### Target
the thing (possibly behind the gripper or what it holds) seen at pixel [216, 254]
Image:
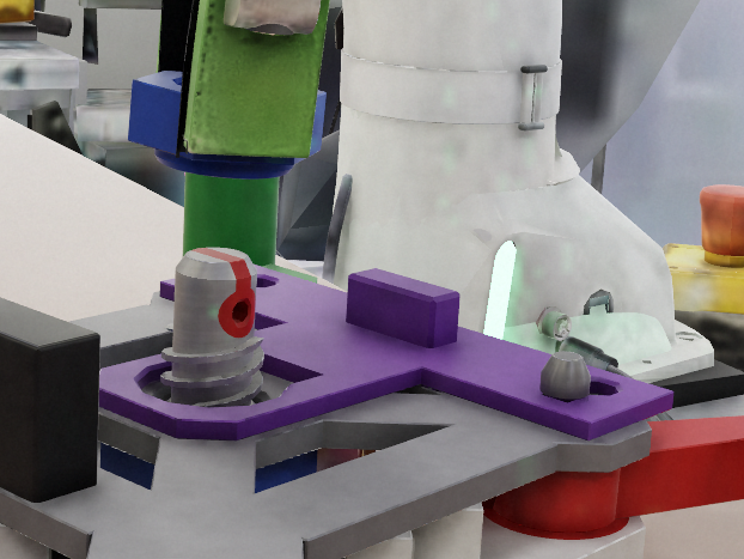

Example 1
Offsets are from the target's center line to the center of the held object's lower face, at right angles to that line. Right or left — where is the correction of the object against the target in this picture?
Left
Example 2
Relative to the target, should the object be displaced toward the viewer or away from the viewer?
Toward the viewer
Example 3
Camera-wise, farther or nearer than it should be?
Farther
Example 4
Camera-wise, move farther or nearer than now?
Nearer
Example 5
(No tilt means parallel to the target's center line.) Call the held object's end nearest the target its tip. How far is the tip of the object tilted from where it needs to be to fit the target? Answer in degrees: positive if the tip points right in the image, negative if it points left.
-3°
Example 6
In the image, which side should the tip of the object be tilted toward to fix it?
Right
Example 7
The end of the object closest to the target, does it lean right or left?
It leans left.
